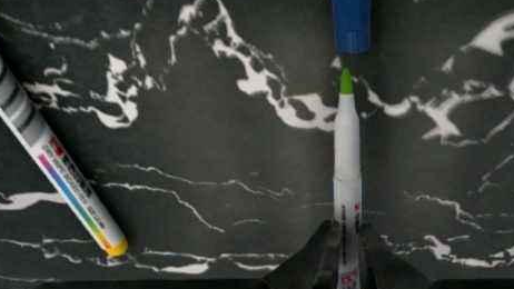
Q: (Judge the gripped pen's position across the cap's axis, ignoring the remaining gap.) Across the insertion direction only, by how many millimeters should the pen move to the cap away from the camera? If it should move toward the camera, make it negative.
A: +14 mm

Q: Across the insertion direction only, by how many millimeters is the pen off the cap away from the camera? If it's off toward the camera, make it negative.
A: -14 mm

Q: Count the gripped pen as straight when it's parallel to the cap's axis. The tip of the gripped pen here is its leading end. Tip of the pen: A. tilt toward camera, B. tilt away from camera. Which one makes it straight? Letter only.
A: A

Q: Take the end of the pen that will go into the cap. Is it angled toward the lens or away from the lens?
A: Away from the lens

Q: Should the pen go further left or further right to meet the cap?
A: right

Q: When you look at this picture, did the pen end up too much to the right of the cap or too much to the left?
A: left
